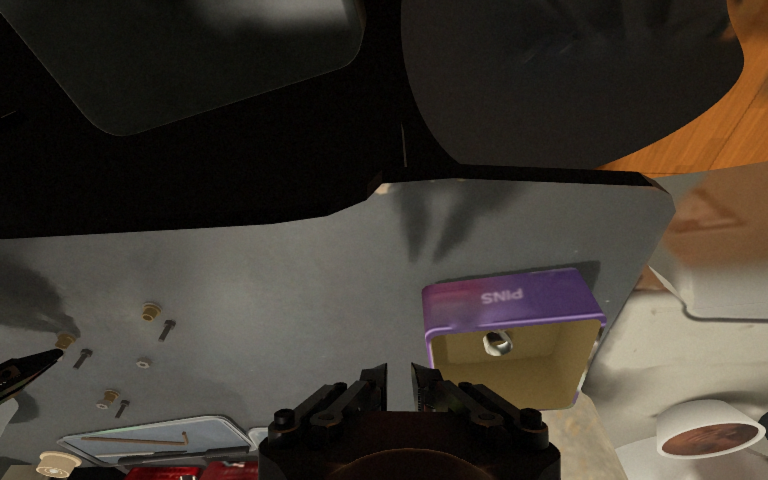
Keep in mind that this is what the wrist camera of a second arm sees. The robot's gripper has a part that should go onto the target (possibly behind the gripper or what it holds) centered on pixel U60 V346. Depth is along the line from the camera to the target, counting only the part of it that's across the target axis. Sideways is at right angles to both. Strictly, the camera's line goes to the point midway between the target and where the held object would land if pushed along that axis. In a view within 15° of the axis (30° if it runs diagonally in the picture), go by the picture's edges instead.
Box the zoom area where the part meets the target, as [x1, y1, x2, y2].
[20, 300, 120, 400]
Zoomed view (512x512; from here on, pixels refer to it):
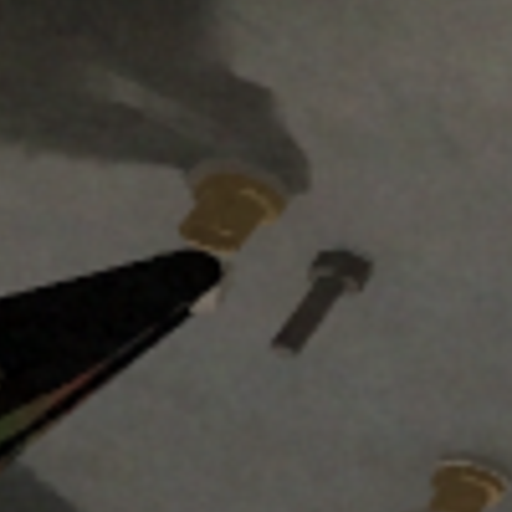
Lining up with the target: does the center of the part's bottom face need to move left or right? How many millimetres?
Left, 1.4 mm
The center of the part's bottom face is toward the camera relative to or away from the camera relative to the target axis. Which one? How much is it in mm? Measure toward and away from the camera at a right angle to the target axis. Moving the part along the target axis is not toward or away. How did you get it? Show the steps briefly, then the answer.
Leading end at (196, 267), target at (209, 237)
Gap along the axis ≈ 7.7 mm
Pushed straight on, it lands at (226, 230)
Its miss has a component of 14.0 px toward the camera
Scale that way ≈ 2.92 px/mm
Offset = 14.0 / 2.92 = 4.8 mm
So: Toward, 4.8 mm
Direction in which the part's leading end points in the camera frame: [-0.08, -0.63, 0.77]
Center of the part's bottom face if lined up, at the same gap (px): (179, 275)
